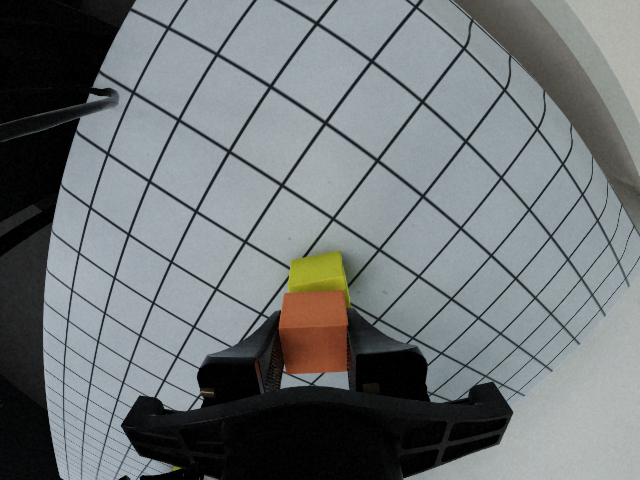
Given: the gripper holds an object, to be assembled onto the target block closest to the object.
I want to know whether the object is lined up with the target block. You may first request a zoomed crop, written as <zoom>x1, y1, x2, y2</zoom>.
<zoom>230, 230, 380, 380</zoom>
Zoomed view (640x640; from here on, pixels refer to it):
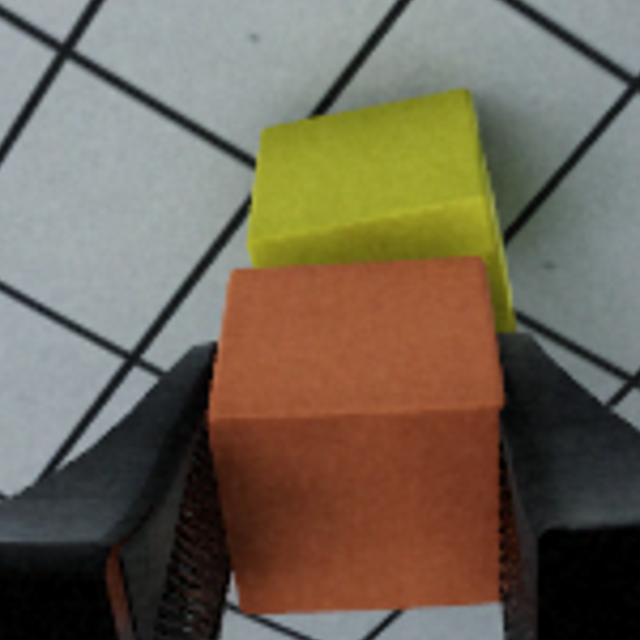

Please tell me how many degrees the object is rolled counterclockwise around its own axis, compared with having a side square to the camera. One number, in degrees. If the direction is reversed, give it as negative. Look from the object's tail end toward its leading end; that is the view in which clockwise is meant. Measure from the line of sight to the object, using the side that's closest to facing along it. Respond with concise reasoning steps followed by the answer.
Across its leading end, its midline runs from (242, 365) to (487, 352)
Square to the camera, that would run from (241, 359) to (486, 358)
So it's rolled about 4° counterclockwise
=> 4

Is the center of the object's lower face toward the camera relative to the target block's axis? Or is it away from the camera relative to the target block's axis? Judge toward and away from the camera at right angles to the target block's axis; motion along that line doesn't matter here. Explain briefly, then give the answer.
Leading end at (364, 359), target block at (391, 320)
Gap along the axis ≈ 4.5 mm
Pushed straight on, it lands at (364, 340)
Its miss has a component of 19.5 px away from the camera
Scale that way ≈ 5.58 px/mm
Offset = 19.5 / 5.58 = 3.5 mm
=> away

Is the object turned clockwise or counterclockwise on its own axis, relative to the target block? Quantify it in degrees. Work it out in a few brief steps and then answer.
Across its leading end, its midline runs from (242, 365) to (487, 352)
Matched to the target block, that would run from (246, 380) to (485, 337)
So it's rolled about 9° clockwise
=> clockwise, 9 degrees

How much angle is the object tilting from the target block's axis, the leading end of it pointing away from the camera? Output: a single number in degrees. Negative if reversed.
2

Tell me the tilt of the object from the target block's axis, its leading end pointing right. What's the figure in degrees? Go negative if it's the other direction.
0
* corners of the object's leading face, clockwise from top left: (228, 265), (484, 251), (488, 443), (255, 455)
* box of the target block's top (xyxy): [242, 196, 528, 429]
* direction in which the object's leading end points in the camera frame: [-0.01, -0.39, 0.92]
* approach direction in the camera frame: [-0.02, -0.42, 0.91]
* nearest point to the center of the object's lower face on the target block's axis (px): (391, 339)
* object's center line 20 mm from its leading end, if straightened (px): (365, 454)
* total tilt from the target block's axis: 2 degrees
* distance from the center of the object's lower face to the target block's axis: 5.2 mm
